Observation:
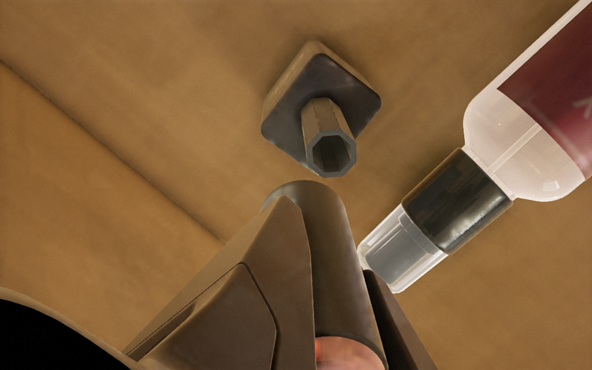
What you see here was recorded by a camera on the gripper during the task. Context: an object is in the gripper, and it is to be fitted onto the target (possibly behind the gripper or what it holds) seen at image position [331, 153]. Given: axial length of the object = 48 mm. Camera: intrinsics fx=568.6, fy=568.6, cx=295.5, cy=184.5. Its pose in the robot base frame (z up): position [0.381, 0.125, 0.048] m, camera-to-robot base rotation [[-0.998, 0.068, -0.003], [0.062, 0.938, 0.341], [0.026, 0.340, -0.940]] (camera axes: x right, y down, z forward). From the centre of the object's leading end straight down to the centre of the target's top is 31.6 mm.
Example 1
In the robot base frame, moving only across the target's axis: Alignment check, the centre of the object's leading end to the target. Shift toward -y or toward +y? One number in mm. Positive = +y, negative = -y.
-3

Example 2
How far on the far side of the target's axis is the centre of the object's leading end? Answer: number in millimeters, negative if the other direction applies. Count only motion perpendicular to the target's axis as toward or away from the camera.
+2

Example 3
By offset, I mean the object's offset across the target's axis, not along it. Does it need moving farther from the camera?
No.

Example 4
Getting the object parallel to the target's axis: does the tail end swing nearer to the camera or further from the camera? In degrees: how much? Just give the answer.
5° nearer

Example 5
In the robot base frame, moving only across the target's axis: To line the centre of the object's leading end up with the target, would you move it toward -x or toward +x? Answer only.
-x

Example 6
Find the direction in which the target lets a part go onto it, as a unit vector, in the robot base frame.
[0.00, 0.00, -1.00]

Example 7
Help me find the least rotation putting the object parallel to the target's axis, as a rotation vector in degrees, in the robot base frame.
[5, 1, 0]

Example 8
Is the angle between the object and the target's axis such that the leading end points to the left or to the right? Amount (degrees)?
1° left

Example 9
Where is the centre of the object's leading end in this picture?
(302, 220)

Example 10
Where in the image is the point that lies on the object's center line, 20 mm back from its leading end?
(310, 278)

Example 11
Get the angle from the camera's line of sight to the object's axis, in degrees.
29

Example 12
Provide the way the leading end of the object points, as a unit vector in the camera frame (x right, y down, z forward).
[-0.06, -0.42, 0.91]

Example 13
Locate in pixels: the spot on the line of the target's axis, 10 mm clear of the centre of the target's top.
(335, 166)

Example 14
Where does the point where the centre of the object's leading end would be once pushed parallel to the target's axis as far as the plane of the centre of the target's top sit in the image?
(297, 168)
